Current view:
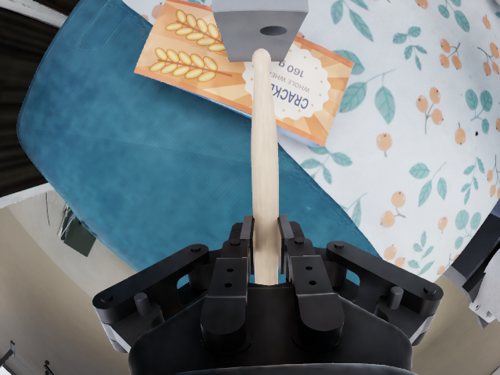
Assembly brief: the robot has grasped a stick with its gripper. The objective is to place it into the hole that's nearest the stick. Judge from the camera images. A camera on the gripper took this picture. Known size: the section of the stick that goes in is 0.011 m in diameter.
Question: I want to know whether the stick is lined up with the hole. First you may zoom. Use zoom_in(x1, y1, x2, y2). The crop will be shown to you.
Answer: zoom_in(190, 10, 300, 120)
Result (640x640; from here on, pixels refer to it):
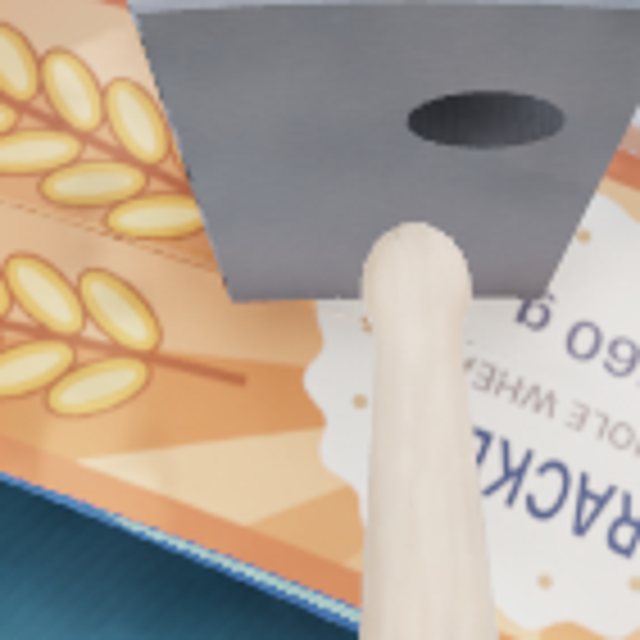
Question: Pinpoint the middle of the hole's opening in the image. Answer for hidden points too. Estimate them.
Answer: (486, 121)
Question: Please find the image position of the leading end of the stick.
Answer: (413, 225)
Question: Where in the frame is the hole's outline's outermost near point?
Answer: (487, 91)
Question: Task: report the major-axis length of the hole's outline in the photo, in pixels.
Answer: 160 px
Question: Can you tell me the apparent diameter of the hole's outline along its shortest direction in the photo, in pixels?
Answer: 57 px
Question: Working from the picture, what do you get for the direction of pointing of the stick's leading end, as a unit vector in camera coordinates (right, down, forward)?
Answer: [-0.03, -0.98, -0.20]
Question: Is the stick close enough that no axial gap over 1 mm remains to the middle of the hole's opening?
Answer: No
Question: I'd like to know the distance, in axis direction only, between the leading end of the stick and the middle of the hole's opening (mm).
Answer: 12 mm
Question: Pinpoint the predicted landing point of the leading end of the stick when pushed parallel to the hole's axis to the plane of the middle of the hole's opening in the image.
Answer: (410, 121)
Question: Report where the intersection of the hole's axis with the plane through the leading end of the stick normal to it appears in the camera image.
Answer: (490, 225)
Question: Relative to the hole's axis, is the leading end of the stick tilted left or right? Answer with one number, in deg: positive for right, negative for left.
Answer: -1
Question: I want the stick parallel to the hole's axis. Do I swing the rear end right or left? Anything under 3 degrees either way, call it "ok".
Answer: ok
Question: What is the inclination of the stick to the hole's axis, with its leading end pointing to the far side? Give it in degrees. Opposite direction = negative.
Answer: 2
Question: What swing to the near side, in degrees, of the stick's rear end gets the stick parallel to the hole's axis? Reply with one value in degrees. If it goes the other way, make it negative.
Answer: -2
